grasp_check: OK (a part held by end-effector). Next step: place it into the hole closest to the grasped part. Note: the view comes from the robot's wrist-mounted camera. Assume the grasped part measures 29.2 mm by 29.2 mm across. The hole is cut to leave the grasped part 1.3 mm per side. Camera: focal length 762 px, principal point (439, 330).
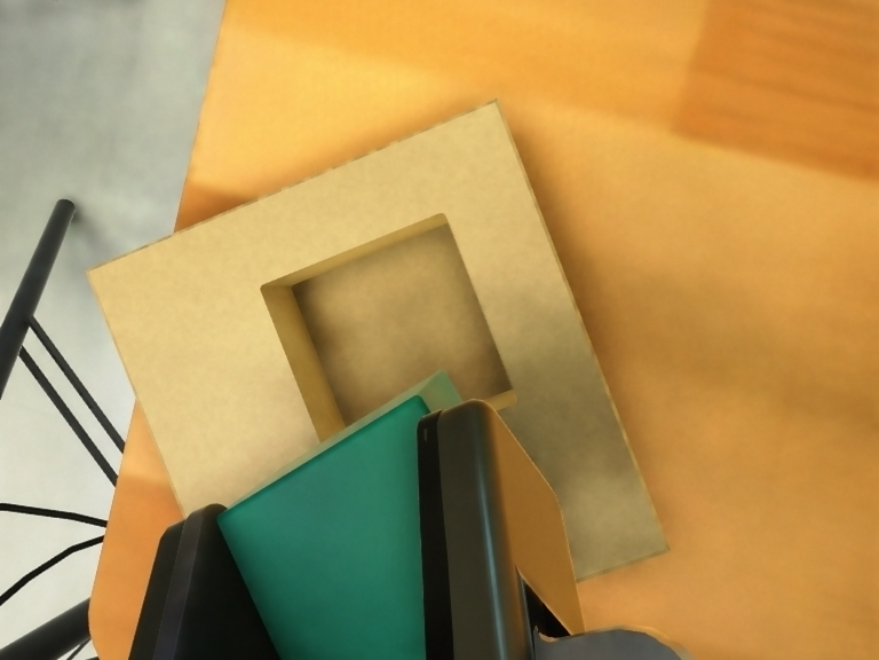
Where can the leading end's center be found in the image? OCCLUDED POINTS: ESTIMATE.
(411, 504)
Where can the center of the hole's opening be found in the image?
(386, 343)
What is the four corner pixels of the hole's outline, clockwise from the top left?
(258, 286), (444, 211), (518, 402), (331, 471)
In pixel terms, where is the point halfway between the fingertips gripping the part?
(367, 514)
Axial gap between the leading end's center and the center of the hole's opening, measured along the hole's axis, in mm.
Unclear from nearly end-on: roughly 0 to 11 mm. A side view would help.
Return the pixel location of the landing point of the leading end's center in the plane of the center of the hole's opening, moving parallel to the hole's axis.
(418, 488)
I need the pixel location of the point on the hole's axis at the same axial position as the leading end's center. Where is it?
(377, 348)
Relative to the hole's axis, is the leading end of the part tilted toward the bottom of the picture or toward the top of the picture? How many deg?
1° down
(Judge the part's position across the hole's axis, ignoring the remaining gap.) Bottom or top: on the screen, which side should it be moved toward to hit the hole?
top
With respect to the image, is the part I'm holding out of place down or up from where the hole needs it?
down
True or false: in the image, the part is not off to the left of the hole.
True
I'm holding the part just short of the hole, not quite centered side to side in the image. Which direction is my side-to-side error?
Rightward.
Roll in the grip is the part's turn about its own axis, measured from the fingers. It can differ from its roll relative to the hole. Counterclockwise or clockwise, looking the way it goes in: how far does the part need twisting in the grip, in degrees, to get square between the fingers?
clockwise, 7 degrees
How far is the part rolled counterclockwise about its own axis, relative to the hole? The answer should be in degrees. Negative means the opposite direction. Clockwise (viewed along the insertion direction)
11
